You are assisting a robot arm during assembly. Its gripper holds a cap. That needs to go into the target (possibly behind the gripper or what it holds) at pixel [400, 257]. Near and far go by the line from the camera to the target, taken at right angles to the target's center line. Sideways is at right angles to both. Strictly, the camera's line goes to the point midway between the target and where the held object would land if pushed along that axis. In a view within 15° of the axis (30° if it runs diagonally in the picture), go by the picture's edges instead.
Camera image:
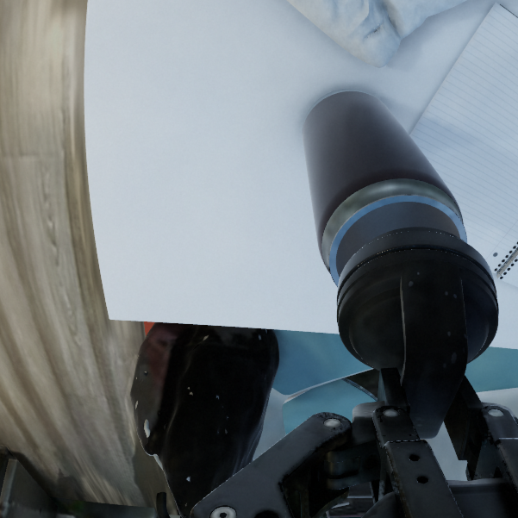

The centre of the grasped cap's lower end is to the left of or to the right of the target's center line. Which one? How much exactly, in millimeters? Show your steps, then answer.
Leading end at [415, 282], target at [400, 257]
Gap along the axis ≈ 21.9 mm
Pushed straight in, it lands at [405, 256]
Its miss has a component of 5.1 px to the right
Scale that way ≈ 1.83 px/mm
Offset = 5.1 / 1.83 = 2.8 mm
So: Right, 2.8 mm
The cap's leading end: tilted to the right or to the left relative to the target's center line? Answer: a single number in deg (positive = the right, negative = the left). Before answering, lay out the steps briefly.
Leading end at [415, 282]
50 mm back along its center line: [420, 362]
If it were straight, that would be at [443, 358]
The difference has a component of 23.3 px to the left
At about 2.32 px/mm, that's 23.3 / 2.32 = 10.0 mm
Its rear end leans asin(10.0 / 50) = 12° that way, so its leading end points to the right
So: 12
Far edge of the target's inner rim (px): [416, 299]
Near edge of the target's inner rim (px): [379, 206]
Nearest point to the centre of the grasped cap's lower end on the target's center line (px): [409, 283]
